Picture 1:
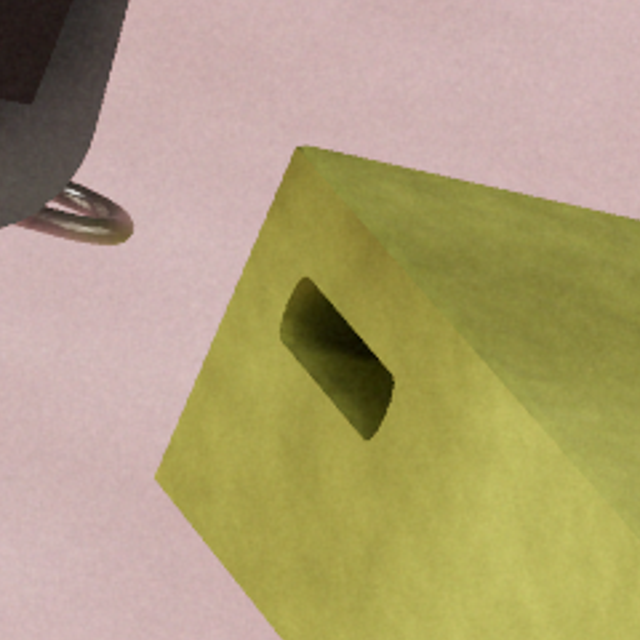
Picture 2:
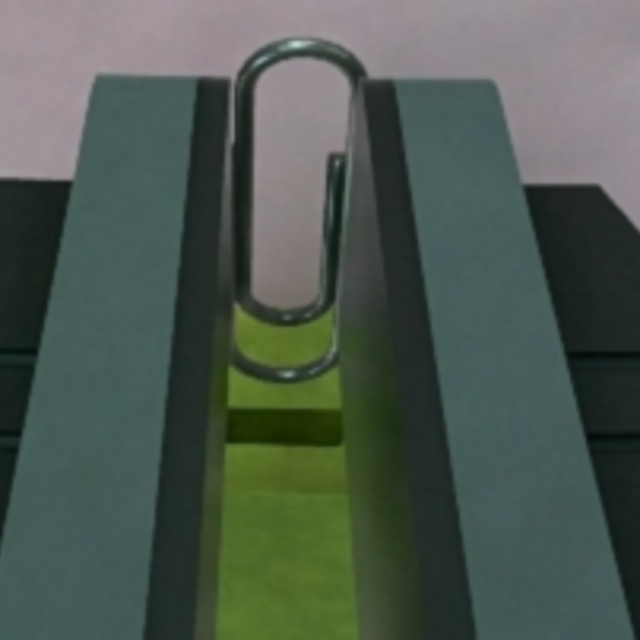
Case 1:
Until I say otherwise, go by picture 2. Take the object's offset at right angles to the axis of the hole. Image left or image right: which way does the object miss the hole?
Image right
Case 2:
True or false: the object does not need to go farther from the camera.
False
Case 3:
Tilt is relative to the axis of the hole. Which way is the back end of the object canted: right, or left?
It's canted right.
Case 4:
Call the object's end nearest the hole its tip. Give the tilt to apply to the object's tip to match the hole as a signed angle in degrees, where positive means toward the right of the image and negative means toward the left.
+12°
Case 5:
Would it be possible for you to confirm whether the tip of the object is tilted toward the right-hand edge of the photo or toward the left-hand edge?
It is tilted toward the left-hand edge.
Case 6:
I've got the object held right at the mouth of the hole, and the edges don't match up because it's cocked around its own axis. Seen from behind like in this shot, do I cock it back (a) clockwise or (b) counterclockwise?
a
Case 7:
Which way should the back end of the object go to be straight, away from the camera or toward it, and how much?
Away from the camera, 4 degrees.
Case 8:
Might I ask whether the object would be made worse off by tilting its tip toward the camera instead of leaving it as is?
No
